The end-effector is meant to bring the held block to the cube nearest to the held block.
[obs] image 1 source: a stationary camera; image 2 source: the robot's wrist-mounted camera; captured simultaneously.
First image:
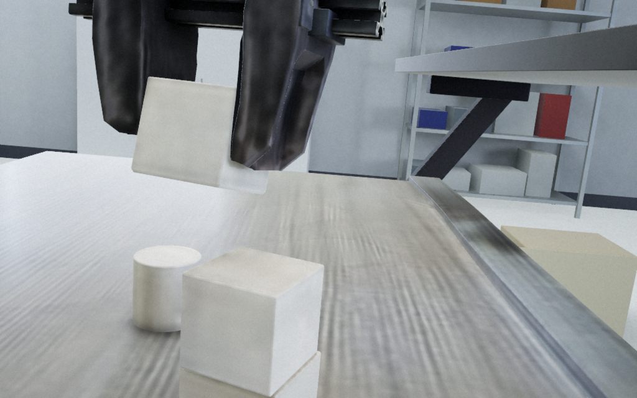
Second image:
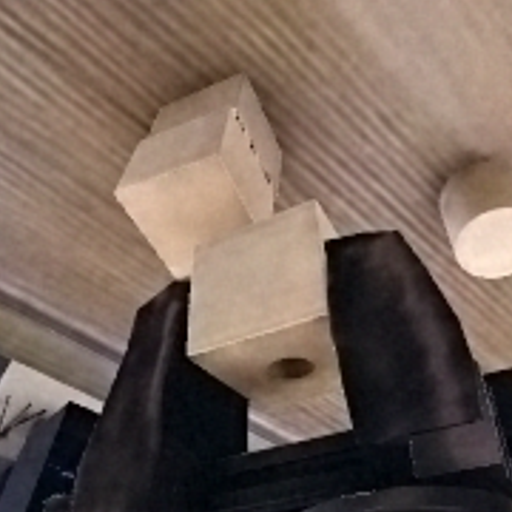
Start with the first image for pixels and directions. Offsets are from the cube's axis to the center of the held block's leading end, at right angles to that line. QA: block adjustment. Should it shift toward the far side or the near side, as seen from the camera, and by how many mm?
Near side, 16.7 mm
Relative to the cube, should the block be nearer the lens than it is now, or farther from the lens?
Nearer
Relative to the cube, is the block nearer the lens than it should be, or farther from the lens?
Farther
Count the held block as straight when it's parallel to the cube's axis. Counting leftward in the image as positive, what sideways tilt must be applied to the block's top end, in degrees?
7°
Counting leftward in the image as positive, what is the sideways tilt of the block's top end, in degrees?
-7°
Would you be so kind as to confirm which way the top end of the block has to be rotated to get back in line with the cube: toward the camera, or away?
Toward
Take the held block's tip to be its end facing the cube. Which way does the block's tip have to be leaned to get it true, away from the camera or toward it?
Away
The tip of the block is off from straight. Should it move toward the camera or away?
away
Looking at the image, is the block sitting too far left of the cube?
Yes
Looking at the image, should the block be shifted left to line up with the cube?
No
